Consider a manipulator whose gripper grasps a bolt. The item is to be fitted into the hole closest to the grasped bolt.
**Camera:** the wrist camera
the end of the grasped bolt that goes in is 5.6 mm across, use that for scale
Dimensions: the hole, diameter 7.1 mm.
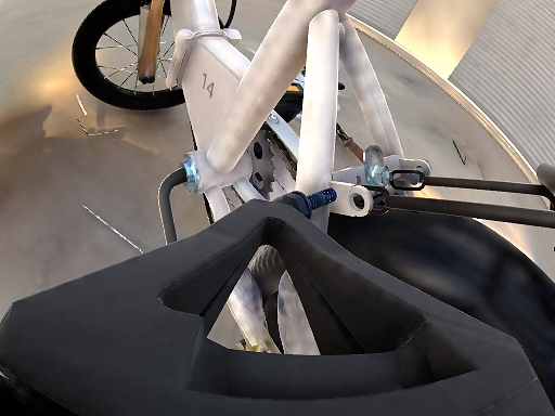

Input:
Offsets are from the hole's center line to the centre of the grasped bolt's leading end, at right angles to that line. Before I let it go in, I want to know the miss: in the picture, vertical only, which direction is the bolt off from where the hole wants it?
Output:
Up
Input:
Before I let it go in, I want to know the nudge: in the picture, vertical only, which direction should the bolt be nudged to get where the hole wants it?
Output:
Down
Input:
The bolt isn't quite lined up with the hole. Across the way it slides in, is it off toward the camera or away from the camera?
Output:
away
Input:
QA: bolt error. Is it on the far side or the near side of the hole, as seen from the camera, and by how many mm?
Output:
Far side, 6.2 mm
